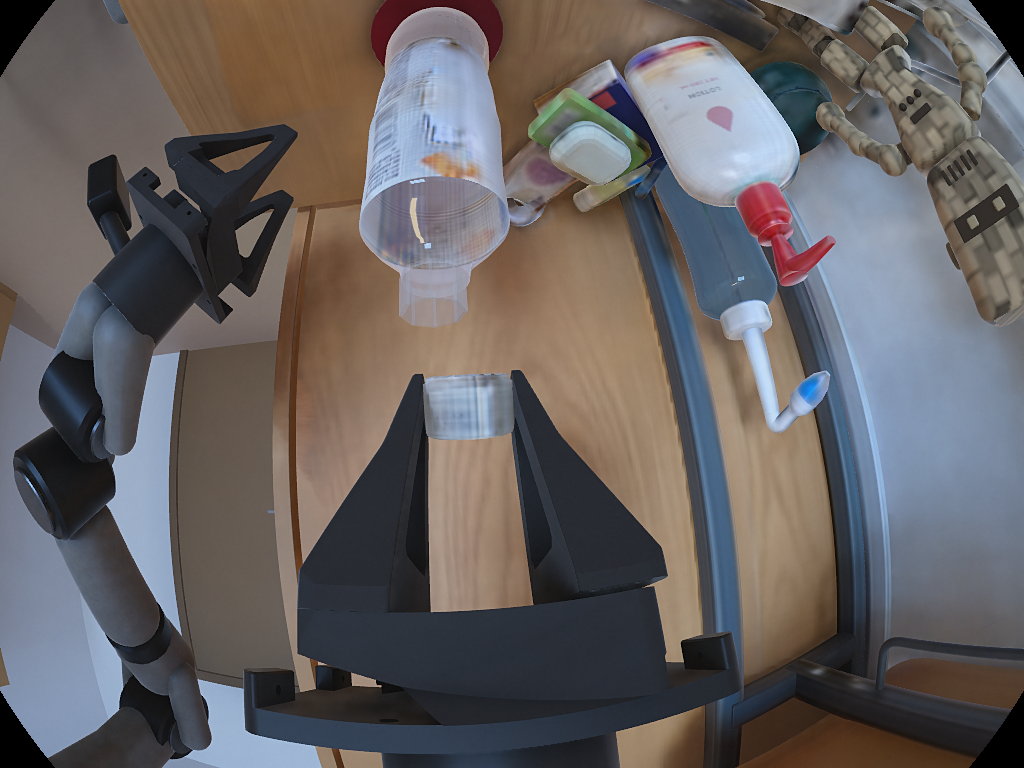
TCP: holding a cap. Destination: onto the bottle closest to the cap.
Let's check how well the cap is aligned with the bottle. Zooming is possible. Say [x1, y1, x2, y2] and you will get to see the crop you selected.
[360, 230, 570, 440]
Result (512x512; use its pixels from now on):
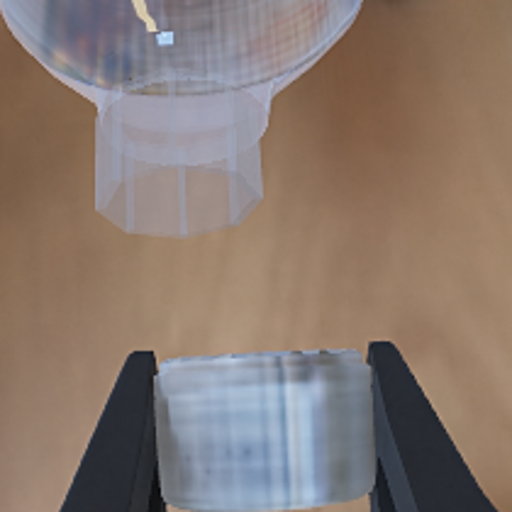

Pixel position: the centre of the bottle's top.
[178, 203]

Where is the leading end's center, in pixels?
[260, 354]

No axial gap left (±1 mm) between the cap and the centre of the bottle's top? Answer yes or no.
no

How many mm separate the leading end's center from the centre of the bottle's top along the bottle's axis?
24.0 mm

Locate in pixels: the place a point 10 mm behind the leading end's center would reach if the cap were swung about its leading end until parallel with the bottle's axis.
[266, 427]

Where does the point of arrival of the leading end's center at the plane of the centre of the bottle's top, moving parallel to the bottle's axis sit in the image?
[249, 193]

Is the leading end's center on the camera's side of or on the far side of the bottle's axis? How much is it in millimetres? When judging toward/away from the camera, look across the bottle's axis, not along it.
2.1 mm to the camera's side

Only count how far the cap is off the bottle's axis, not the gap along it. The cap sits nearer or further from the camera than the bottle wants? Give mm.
Nearer, 2.1 mm.

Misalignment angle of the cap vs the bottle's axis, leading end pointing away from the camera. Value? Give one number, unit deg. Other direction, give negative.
-16

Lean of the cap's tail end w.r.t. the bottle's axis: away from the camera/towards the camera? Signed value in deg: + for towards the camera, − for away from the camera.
-16

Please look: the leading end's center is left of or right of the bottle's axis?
right

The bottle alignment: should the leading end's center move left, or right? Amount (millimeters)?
10.2 mm left
